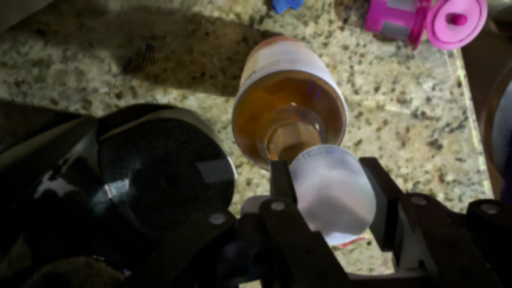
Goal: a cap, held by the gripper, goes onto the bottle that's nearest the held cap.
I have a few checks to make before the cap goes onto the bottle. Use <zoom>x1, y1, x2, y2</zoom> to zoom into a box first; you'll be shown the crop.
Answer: <zoom>250, 70, 440, 260</zoom>
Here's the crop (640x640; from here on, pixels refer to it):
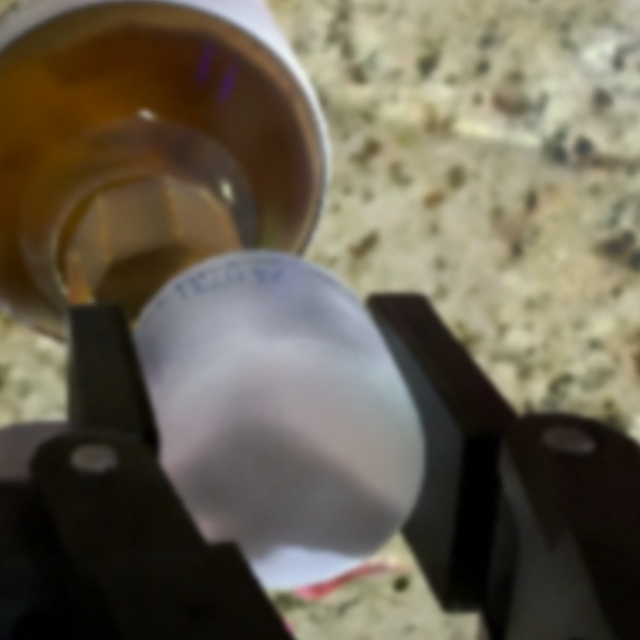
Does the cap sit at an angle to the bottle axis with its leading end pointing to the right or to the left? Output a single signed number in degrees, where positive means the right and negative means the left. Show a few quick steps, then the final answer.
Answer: Leading end at (252, 369)
20 mm back along its center line: (274, 452)
If it were straight, that would be at (277, 454)
The difference has a component of 2.6 px to the left
At about 9.51 px/mm, that's 2.6 / 9.51 = 0.3 mm
Its rear end leans asin(0.3 / 20) = 1° that way, so its leading end points to the right
Answer: 1
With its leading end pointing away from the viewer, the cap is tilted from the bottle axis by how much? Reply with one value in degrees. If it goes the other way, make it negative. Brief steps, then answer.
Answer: Leading end at (252, 369)
20 mm back along its center line: (274, 452)
If it were straight, that would be at (277, 454)
The difference has a component of 2.9 px toward the viewer
At about 8.17 px/mm, that's 2.9 / 8.17 = 0.4 mm
Its rear end leans asin(0.4 / 20) = 1° that way, so its leading end points away from the viewer
Answer: 1
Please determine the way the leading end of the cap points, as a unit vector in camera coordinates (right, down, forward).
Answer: [0.04, -0.36, 0.93]
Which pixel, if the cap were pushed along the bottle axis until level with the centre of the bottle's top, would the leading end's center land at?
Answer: (237, 318)
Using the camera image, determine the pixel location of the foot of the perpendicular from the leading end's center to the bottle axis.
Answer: (176, 374)
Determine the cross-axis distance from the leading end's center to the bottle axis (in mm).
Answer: 9.0
